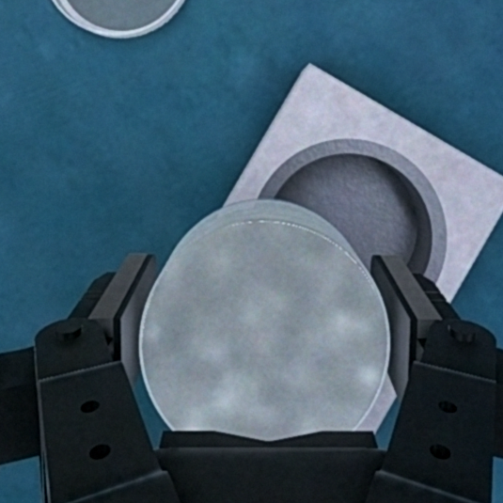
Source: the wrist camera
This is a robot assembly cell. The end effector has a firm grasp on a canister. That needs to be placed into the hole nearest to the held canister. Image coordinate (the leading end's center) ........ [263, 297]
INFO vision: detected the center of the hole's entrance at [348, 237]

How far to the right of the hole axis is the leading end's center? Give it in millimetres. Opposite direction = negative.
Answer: -30
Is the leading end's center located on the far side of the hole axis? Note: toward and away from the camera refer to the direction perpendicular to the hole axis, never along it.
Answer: Yes
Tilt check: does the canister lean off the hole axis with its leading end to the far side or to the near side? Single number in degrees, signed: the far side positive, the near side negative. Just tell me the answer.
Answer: 0
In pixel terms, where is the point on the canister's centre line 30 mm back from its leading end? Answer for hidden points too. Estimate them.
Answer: [265, 344]
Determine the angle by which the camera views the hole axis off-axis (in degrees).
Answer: 16 degrees
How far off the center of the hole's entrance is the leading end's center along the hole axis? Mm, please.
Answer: 32 mm
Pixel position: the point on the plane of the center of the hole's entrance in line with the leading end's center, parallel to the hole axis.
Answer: [263, 264]
